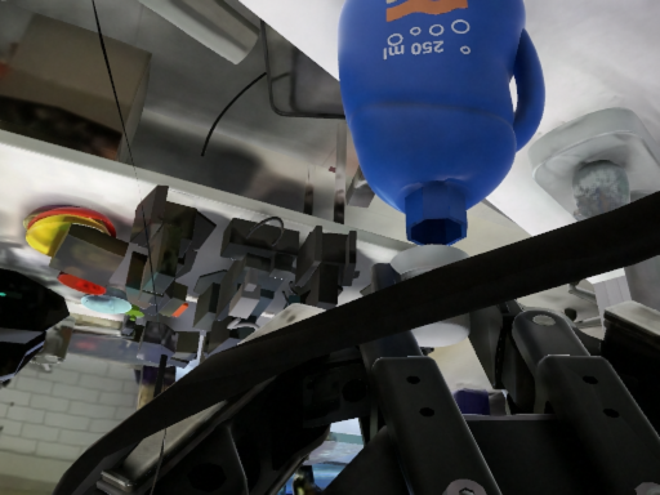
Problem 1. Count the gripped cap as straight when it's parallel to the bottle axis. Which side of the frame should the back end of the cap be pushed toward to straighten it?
Left
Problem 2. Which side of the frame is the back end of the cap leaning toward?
Right
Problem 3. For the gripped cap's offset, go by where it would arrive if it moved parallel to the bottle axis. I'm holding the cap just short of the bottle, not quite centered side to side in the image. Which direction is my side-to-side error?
Leftward.
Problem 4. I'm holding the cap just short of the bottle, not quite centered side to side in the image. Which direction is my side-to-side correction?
Rightward.
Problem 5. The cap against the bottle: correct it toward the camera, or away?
toward the camera
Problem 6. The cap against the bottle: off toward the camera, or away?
away
